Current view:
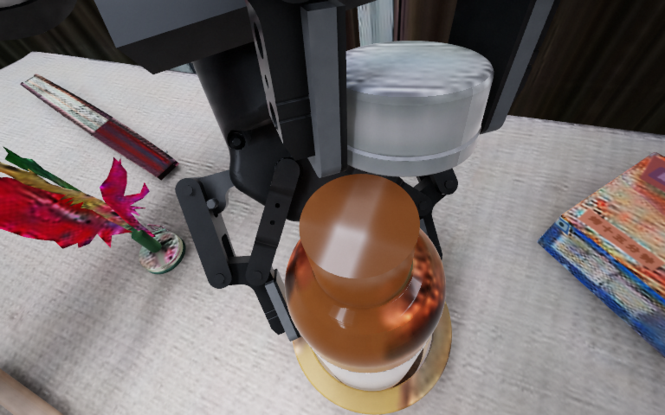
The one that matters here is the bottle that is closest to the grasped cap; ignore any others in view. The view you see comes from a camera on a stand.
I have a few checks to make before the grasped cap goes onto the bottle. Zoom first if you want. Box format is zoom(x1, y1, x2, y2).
zoom(180, 0, 580, 400)
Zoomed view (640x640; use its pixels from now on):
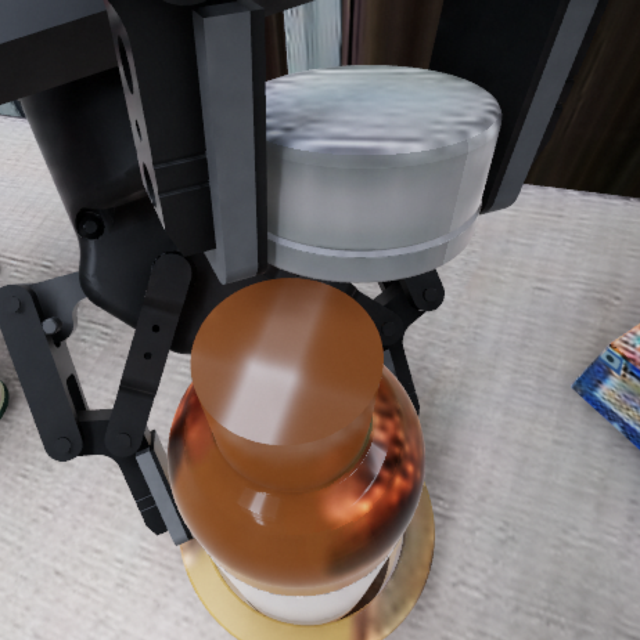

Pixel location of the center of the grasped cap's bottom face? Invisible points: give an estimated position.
[349, 214]

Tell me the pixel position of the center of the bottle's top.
[284, 353]

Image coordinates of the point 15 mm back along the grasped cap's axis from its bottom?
[356, 127]

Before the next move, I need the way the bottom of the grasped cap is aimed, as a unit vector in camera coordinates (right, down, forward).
[0.06, 0.74, 0.67]

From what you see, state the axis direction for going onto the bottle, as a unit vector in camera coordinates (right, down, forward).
[0.14, 0.54, 0.83]

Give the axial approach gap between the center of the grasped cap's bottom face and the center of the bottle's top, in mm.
12.4 mm

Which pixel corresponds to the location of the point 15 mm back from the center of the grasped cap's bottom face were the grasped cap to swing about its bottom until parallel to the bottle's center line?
[353, 141]

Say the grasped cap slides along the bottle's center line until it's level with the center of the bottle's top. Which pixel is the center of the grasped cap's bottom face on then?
[346, 260]

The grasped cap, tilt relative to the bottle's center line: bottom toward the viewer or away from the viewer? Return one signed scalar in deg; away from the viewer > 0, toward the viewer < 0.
-15

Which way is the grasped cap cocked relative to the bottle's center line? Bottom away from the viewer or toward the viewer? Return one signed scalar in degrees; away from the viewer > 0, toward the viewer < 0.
-15

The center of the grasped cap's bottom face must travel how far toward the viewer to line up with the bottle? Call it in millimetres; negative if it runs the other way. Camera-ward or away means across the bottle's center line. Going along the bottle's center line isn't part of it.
20.7

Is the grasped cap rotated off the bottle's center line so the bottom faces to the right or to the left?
left

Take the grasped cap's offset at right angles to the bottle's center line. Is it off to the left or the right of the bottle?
right

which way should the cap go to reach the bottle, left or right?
left

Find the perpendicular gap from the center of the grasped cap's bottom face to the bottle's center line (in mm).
23.9 mm
